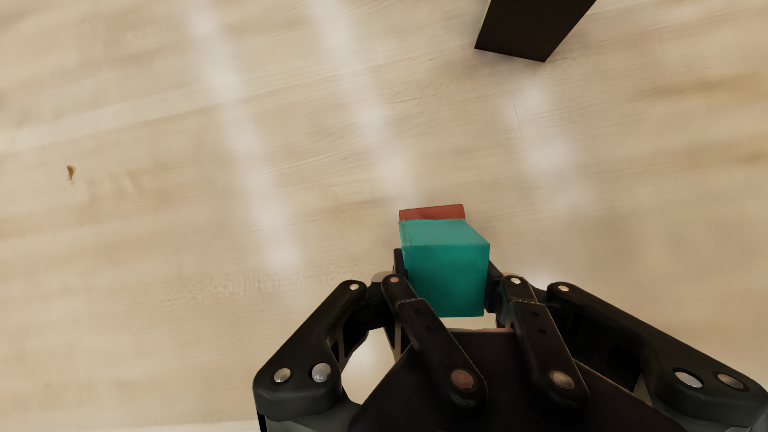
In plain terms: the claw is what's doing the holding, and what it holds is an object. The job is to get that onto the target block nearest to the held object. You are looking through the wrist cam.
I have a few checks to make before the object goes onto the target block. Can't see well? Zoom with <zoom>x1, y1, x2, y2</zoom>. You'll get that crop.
<zoom>370, 150, 500, 280</zoom>
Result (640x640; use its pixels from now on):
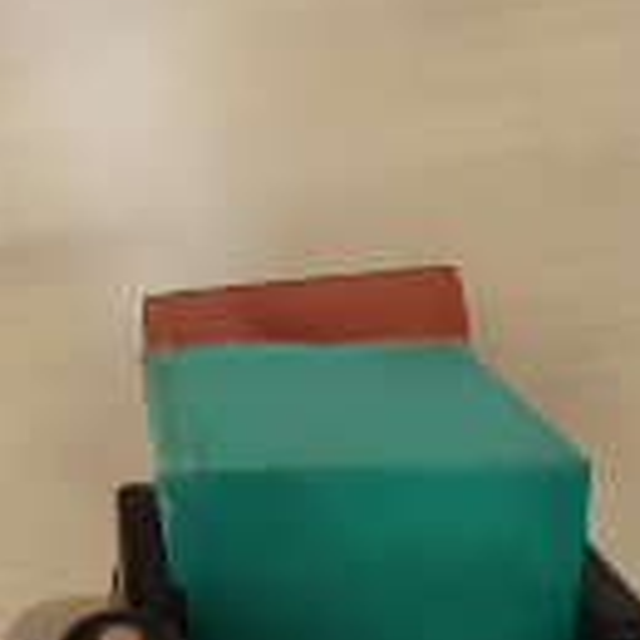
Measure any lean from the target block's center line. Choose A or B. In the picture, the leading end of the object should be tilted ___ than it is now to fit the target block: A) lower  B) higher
A
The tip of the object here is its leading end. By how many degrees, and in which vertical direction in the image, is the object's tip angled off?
16° up
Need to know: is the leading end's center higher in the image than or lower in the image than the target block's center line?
Lower
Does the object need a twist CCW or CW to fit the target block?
It needs a 5° twist CCW.
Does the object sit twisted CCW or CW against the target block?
It sits twisted 5° CW.
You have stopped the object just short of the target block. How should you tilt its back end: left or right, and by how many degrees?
Left, 6°
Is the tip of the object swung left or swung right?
It's swung left.
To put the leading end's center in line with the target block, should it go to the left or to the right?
Right
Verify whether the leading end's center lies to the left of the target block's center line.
Yes
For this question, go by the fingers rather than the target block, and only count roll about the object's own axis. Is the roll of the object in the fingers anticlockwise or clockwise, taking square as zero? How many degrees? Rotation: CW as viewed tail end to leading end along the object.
Anticlockwise, 2°
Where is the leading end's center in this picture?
(299, 490)
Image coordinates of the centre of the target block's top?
(313, 437)
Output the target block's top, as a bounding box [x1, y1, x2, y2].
[138, 260, 496, 610]
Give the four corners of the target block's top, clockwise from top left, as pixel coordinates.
(138, 293), (462, 260), (496, 587), (168, 610)
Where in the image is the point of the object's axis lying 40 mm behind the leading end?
(360, 629)
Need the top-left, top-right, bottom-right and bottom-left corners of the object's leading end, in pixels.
(139, 343), (466, 334), (450, 628), (145, 635)
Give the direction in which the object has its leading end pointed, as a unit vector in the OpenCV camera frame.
[0.01, -0.26, 0.96]
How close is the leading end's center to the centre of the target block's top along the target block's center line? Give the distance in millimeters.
Unclear when looking along the axis: roughly 10 to 30 mm. A side view would settle it.
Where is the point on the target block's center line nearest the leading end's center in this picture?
(321, 445)
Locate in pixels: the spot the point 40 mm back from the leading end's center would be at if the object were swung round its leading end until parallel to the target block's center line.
(322, 533)
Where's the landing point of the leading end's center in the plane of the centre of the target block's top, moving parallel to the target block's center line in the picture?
(293, 479)
